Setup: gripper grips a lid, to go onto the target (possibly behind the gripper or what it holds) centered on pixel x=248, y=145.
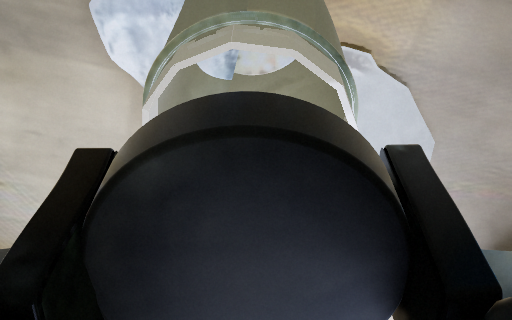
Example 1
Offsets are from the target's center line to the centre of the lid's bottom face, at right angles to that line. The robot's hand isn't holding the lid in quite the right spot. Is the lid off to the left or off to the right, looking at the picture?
It's off to the right.
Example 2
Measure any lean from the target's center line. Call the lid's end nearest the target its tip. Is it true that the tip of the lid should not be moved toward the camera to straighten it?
No
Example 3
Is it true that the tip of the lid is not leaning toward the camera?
Yes
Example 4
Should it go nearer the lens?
Yes
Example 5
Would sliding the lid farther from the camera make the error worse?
Yes
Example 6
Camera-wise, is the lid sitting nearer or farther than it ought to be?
farther
